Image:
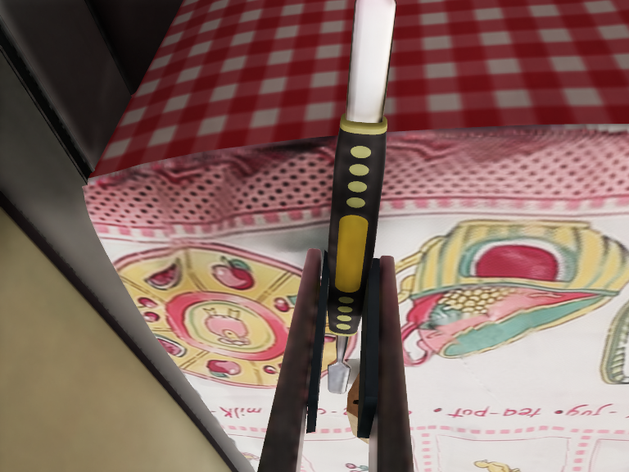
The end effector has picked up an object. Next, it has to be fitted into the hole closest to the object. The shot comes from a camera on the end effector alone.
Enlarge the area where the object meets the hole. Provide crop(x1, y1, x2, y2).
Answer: crop(300, 340, 400, 440)
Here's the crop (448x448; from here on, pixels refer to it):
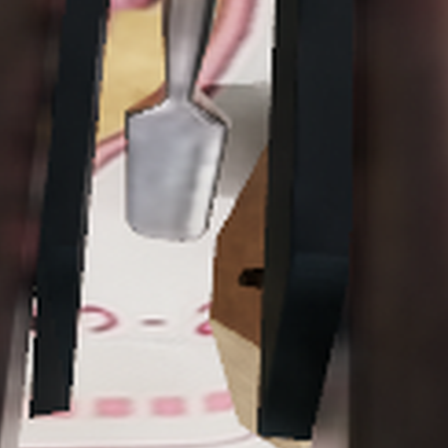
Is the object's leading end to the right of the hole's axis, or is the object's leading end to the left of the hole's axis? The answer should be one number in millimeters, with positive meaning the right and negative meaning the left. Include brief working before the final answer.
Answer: Leading end at [165, 239], hole at [284, 279]
Gap along the axis ≈ 11.6 mm
Pushed straight in, it lands at [183, 300]
Its miss has a component of 103.1 px to the left
Scale that way ≈ 11.05 px/mm
Offset = 103.1 / 11.05 = 9.3 mm
So: -9.3
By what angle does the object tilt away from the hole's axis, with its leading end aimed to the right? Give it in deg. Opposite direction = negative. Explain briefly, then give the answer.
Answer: Leading end at [165, 239]
30 mm back along its center line: [183, 60]
If it were straight, that would be at [110, 57]
The difference has a component of 69.6 px to the right
At about 12.85 px/mm, that's 69.6 / 12.85 = 5.4 mm
Its tail end leans asin(5.4 / 30) = 10° that way, so its leading end points to the left
So: -10
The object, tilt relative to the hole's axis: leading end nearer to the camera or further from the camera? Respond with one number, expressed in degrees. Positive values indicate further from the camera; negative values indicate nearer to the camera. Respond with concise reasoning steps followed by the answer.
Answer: Leading end at [165, 239]
30 mm back along its center line: [183, 60]
If it were straight, that would be at [110, 57]
The difference has a component of 18.5 px nearer to the camera
At about 11.12 px/mm, that's 18.5 / 11.12 = 1.7 mm
Its tail end leans asin(1.7 / 30) = 3° that way, so its leading end points further from the camera
So: 3
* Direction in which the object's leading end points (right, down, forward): [-0.02, 0.68, 0.73]
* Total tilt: 11°
